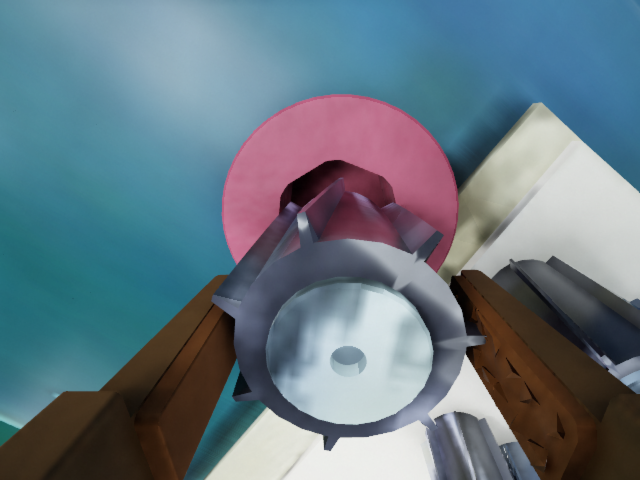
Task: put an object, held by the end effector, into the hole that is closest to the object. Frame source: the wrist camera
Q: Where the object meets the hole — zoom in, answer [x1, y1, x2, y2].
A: [130, 90, 520, 480]
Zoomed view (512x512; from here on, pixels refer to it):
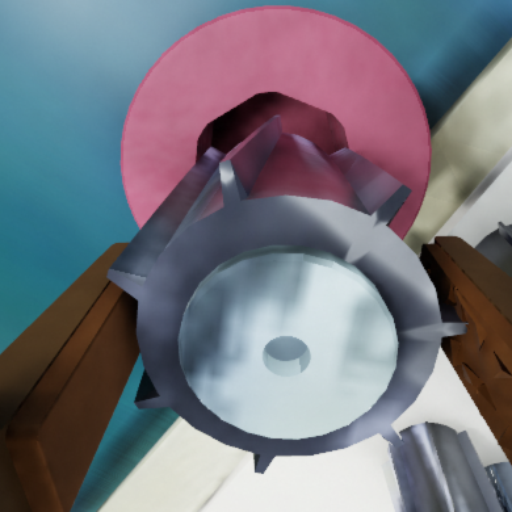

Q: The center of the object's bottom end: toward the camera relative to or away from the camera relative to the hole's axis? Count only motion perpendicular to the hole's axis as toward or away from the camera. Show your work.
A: Leading end at [276, 197], hole at [272, 177]
Gap along the axis ≈ 2.5 mm
Pushed straight in, it lands at [275, 194]
Its miss has a component of 17.2 px away from the camera
Scale that way ≈ 3.06 px/mm
Offset = 17.2 / 3.06 = 5.6 mm
Final answer: Away

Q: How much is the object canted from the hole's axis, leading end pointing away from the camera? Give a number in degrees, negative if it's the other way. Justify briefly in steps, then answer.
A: Leading end at [276, 197]
50 mm back along its center line: [281, 277]
If it were straight, that would be at [283, 298]
The difference has a component of 20.6 px toward the camera
At about 4.77 px/mm, that's 20.6 / 4.77 = 4.3 mm
Its rear end leans asin(4.3 / 50) = 5° that way, so its leading end points away from the camera
Final answer: +5

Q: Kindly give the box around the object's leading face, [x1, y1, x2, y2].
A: [211, 131, 342, 257]

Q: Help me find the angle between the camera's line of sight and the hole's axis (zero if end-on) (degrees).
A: 18 degrees

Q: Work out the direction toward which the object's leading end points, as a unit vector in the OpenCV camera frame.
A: [0.05, -0.28, 0.96]

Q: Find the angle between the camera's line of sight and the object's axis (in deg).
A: 16 degrees

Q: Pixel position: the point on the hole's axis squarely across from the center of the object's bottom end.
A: [273, 180]
